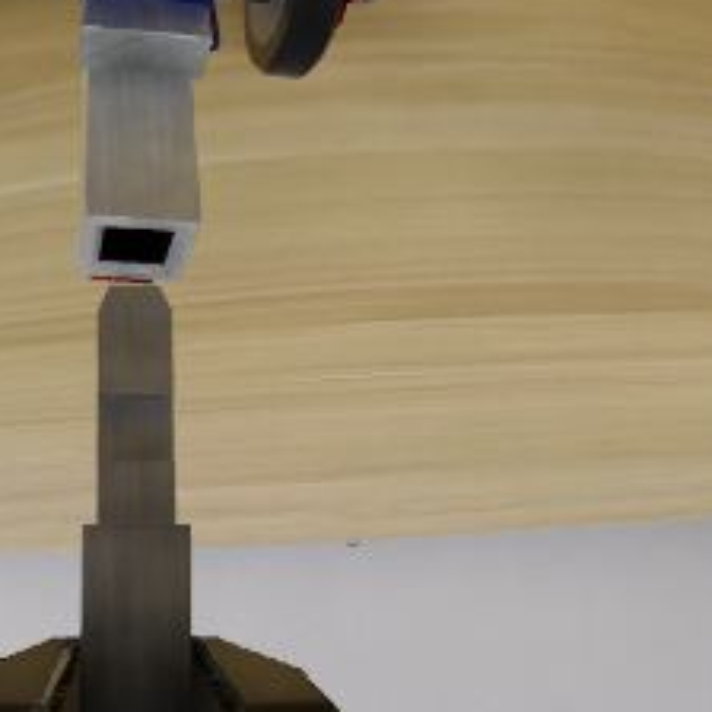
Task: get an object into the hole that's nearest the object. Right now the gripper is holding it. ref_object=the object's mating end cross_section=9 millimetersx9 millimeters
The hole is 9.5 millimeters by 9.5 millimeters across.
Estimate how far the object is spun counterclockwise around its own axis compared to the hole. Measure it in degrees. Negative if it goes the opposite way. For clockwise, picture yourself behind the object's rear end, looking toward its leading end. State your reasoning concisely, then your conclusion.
Across its leading end, its midline runs from (105, 294) to (162, 294)
Matched to the hole, that would run from (105, 292) to (161, 295)
So it's rolled about 7° counterclockwise
So: 7

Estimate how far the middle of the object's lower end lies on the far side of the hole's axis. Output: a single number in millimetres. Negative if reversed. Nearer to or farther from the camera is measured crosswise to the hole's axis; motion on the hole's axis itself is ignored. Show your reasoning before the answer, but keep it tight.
Leading end at (133, 294), hole at (135, 251)
Gap along the axis ≈ 7.6 mm
Pushed straight in, it lands at (133, 244)
Its miss has a component of 7.1 px closer to the camera
Scale that way ≈ 3.96 px/mm
Offset = 7.1 / 3.96 = 1.8 mm
So: -1.8

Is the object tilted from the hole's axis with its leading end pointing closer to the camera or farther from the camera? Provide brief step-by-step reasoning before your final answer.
If it were straight, the object would be seen about 61° from end-on
It's seen about 64° from end-on
Its rear end leans 64 - 61 = 3° farther from the camera, so its leading end points closer to the camera
So: Closer
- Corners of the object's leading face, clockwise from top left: (104, 281), (163, 281), (160, 306), (105, 306)
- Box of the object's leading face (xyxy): [104, 281, 163, 306]
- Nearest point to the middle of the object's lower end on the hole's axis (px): (136, 300)
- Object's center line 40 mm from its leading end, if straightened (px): (133, 612)
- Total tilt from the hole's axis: 3°
